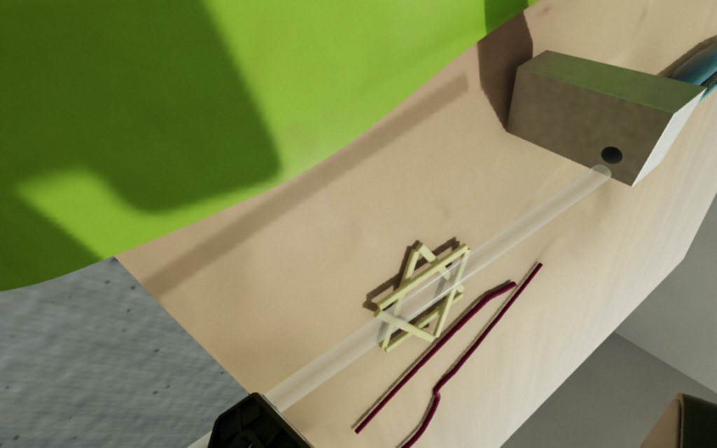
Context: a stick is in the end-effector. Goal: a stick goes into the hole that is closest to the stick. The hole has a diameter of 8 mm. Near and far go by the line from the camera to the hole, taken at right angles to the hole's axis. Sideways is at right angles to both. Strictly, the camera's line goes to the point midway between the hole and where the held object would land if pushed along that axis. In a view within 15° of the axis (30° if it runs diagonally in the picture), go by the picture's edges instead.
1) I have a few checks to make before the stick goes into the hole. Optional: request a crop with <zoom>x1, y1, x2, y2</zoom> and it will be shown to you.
<zoom>530, 120, 670, 260</zoom>
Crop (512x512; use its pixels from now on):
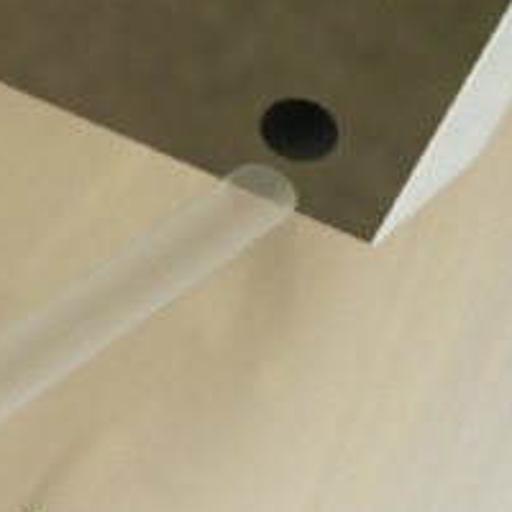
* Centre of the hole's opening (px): (298, 130)
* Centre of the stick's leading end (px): (261, 193)
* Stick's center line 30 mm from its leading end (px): (69, 328)
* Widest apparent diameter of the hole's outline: 80 px
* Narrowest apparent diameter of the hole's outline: 62 px
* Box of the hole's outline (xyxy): [260, 98, 338, 161]
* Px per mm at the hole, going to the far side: 8.3
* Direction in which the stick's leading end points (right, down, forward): [0.83, -0.51, 0.21]
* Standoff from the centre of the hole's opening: 10.9 mm
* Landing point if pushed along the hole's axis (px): (319, 146)
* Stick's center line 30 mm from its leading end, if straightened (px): (87, 333)
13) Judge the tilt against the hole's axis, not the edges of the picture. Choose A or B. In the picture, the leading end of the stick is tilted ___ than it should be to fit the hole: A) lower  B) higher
A
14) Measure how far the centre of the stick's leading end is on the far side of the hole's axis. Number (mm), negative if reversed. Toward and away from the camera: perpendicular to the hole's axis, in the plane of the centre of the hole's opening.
-0.1
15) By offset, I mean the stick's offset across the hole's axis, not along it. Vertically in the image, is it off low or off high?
Low
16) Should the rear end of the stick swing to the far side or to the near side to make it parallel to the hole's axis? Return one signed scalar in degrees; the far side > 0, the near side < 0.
-2.6
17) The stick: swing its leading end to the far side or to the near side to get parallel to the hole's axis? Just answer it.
Far side
